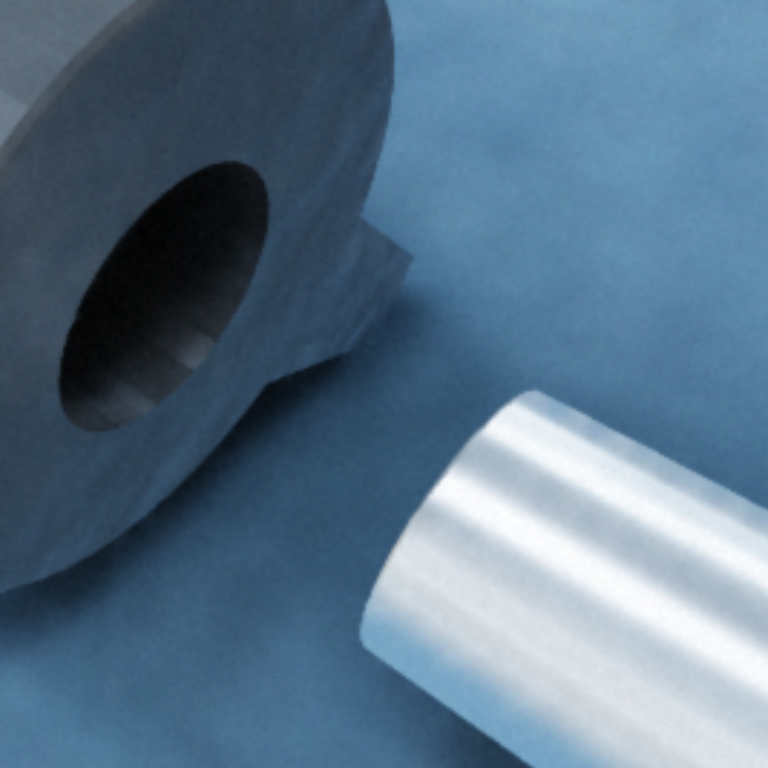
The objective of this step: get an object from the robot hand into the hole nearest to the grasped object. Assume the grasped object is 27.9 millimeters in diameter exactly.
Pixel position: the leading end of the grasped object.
[451, 521]
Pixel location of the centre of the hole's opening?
[168, 303]
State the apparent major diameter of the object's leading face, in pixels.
309 px
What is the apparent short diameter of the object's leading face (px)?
65 px
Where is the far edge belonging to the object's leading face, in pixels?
[476, 536]
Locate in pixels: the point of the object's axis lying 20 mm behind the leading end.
[672, 657]
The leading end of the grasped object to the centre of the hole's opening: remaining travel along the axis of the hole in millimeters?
30.9 mm
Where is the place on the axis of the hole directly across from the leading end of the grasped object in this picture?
[447, 485]
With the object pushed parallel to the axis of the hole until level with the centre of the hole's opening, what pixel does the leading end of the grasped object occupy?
[192, 348]
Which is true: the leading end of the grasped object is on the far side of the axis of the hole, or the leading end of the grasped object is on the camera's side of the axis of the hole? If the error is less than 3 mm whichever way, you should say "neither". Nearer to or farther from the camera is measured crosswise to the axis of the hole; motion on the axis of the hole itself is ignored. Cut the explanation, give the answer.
Far side
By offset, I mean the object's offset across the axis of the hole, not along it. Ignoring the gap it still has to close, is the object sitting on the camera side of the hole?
No
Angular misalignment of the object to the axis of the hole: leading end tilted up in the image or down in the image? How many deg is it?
Down, 2°
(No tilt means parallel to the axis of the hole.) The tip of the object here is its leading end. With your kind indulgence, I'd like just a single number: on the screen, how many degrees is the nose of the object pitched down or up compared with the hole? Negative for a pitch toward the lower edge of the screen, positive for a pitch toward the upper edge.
-2°
